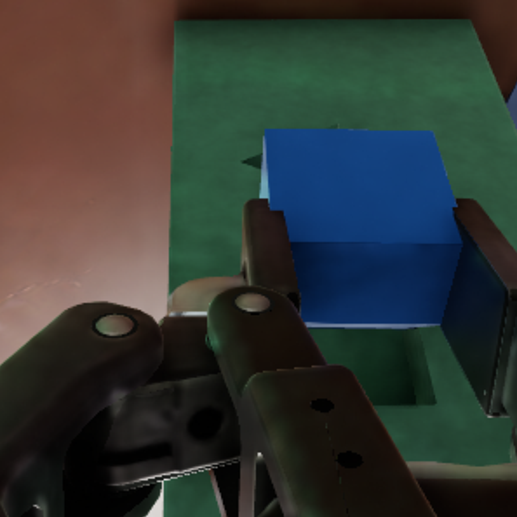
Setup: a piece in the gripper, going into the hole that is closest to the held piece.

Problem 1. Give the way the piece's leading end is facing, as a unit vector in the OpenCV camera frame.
[-0.01, 0.78, 0.62]
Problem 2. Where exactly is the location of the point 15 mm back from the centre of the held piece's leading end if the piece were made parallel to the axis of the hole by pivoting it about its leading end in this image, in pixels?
(353, 222)
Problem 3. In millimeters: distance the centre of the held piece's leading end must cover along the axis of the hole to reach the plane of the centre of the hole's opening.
26.3 mm
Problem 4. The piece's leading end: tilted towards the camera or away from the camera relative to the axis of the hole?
towards
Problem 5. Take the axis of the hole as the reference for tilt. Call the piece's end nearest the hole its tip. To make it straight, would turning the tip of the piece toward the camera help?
No
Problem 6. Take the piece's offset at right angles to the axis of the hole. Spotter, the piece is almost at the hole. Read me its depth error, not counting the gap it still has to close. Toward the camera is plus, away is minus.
+8.1 mm
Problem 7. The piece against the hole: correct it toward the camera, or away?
away
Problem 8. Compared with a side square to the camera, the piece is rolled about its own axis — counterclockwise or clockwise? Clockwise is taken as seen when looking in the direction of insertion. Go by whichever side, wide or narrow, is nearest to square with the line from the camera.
counterclockwise
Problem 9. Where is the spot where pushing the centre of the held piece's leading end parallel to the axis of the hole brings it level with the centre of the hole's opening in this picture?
(332, 363)
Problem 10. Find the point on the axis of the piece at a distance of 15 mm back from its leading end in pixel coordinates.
(353, 219)
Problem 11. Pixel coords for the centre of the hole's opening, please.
(335, 334)
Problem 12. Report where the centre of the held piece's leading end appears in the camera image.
(344, 278)
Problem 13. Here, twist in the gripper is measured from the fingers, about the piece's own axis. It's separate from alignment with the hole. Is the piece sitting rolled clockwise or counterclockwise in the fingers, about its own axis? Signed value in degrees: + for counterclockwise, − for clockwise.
-1
